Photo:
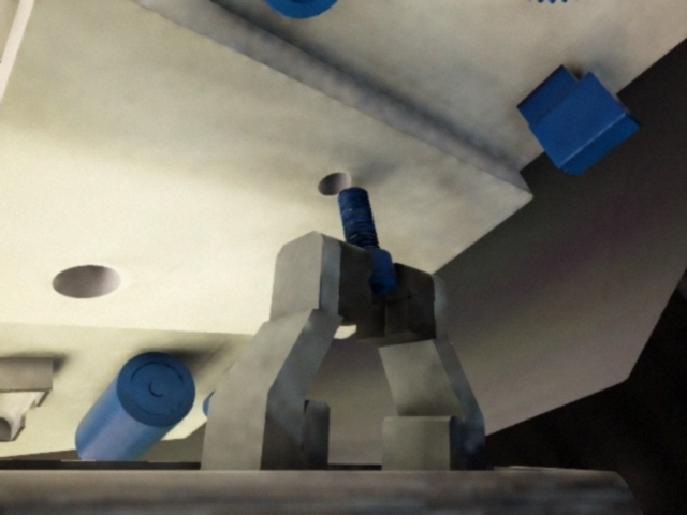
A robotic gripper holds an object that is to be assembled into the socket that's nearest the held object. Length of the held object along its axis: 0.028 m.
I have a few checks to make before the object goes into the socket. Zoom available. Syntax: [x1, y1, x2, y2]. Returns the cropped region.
[280, 140, 410, 270]
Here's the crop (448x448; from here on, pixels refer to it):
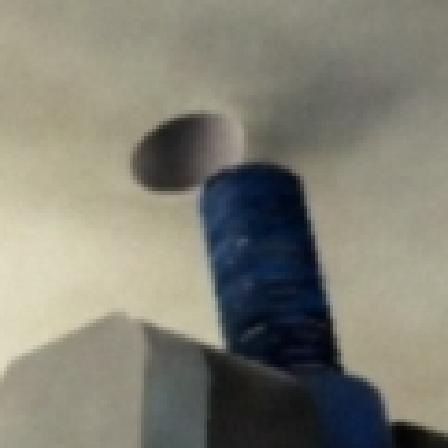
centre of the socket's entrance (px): [188, 154]
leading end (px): [249, 191]
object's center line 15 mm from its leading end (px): [282, 355]
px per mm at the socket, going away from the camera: 7.9
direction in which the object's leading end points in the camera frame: [-0.15, -0.85, 0.50]
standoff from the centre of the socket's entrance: 5.2 mm
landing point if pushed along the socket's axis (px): [229, 140]
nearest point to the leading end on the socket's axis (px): [208, 205]
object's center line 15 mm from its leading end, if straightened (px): [312, 347]
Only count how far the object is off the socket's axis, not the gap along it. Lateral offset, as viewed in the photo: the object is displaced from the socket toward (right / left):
Right
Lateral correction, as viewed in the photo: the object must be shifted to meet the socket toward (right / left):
Left
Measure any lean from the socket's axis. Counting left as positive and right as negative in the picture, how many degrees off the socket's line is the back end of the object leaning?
9°
